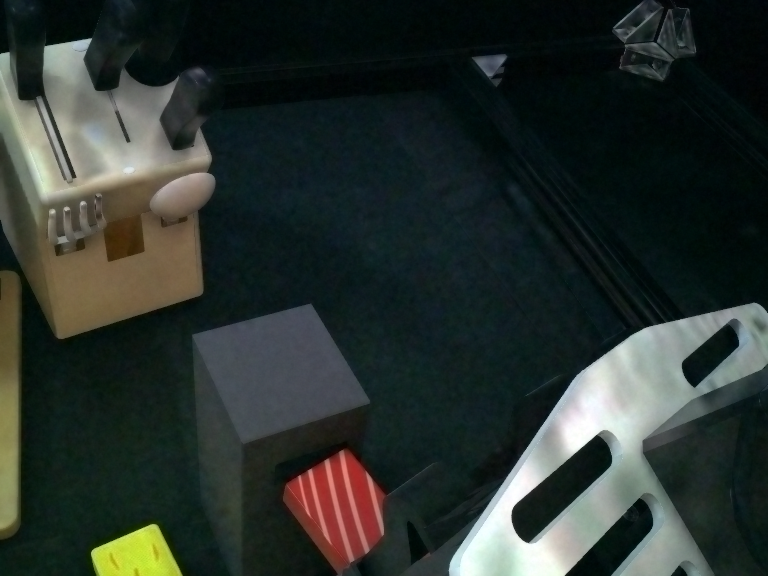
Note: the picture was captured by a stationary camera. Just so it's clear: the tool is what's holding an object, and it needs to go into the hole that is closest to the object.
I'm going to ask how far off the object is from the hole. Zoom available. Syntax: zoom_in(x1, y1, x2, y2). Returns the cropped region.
zoom_in(270, 420, 410, 560)
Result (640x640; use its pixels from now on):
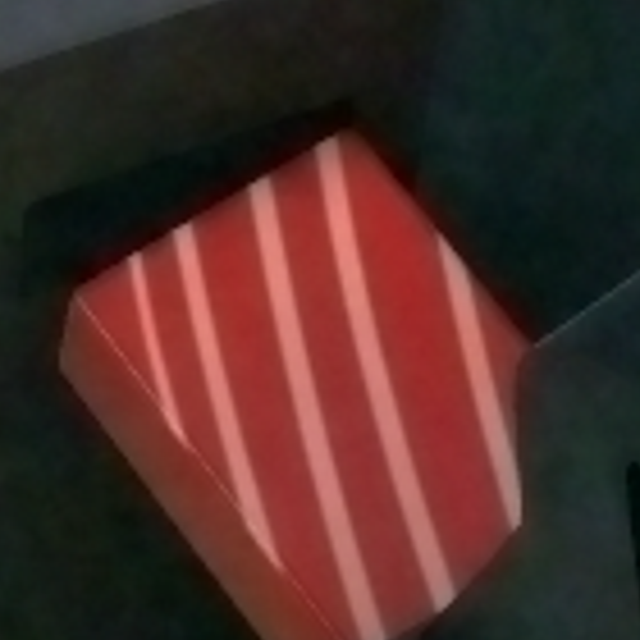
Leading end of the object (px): (202, 240)
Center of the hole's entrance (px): (188, 197)
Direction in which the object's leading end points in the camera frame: [-0.61, -0.66, 0.44]
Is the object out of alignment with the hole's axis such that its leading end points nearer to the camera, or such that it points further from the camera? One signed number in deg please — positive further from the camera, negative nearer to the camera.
-10
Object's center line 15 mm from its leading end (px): (327, 401)
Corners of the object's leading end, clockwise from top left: (65, 288), (351, 118), (330, 195), (51, 363)
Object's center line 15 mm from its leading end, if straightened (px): (289, 408)
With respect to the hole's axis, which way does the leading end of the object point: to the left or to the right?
Left
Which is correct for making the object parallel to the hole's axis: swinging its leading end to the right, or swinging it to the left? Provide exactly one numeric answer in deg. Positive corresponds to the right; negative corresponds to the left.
10
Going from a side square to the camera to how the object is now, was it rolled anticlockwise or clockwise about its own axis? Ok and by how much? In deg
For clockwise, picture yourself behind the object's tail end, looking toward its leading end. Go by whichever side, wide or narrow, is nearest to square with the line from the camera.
23° clockwise
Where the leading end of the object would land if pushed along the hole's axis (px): (181, 199)
